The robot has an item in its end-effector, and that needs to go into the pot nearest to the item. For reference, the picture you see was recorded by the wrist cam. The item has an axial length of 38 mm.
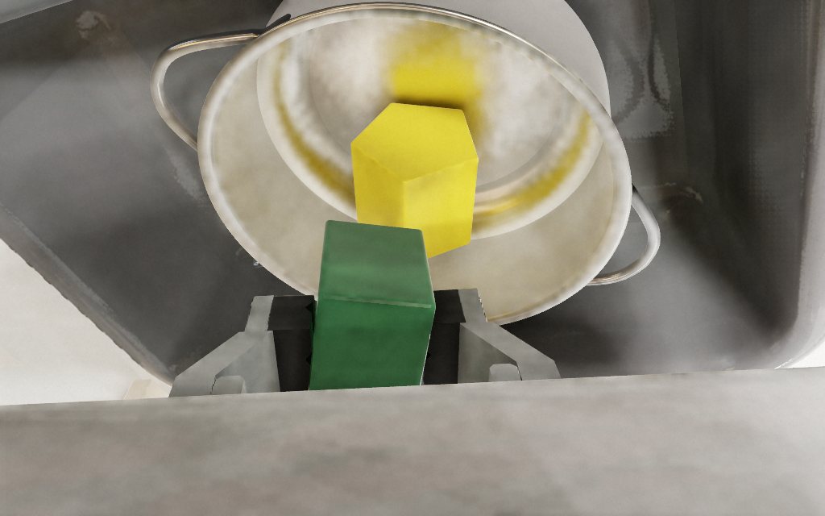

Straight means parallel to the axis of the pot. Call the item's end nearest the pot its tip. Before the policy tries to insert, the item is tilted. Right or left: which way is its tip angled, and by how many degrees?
Left, 8 degrees
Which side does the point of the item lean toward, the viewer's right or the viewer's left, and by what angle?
The viewer's left, 8°
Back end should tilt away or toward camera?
away
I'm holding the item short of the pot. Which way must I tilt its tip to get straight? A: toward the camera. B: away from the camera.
A
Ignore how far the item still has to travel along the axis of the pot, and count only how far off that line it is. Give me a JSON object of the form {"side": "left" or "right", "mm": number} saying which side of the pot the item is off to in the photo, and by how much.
{"side": "left", "mm": 6}
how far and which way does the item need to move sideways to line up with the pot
6 mm right
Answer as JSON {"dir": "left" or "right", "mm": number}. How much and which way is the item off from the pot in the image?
{"dir": "left", "mm": 6}
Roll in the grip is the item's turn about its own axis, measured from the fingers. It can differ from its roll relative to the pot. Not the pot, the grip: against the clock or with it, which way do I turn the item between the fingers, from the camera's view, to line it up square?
against
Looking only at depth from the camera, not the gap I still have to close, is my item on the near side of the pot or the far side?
It's on the far side.
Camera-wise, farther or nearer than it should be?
Farther
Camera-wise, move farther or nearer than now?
Nearer
